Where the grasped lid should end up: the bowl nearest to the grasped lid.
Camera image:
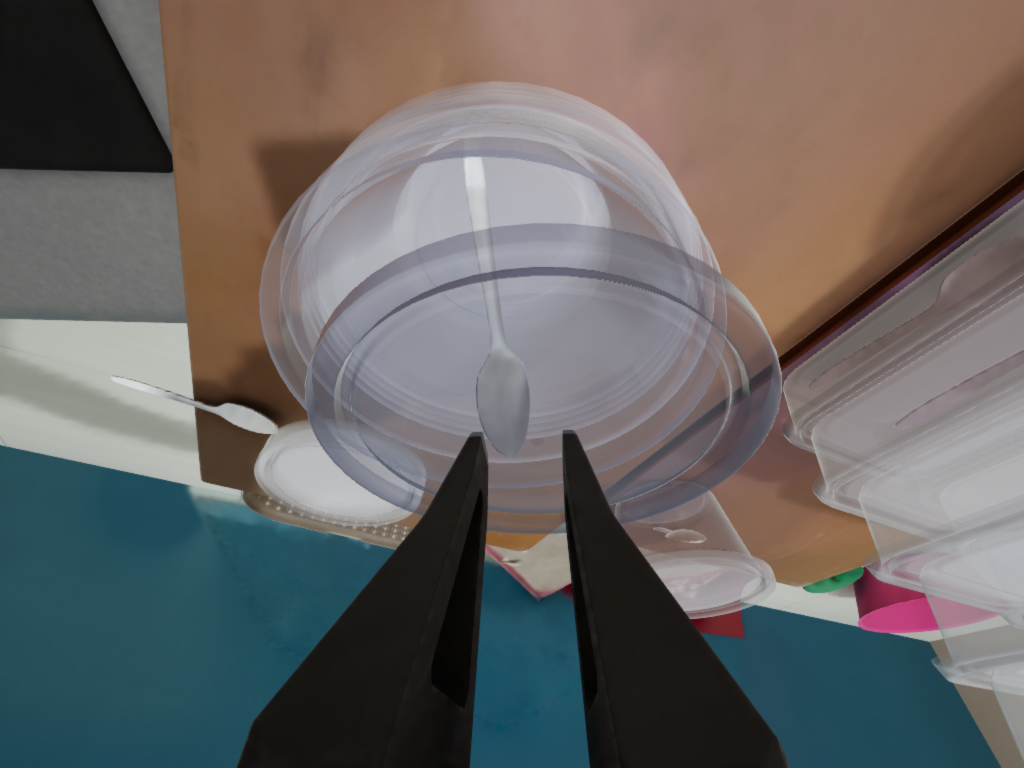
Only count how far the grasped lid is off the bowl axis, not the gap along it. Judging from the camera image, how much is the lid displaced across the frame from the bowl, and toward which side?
12.0 mm toward the right

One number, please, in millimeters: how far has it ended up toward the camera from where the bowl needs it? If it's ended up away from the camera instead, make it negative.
-13.6 mm

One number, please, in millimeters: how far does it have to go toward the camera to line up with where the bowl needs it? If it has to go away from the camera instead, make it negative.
+13.6 mm

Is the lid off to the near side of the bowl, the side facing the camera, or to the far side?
far

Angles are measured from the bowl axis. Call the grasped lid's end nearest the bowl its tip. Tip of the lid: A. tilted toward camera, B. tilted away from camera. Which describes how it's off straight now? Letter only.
A
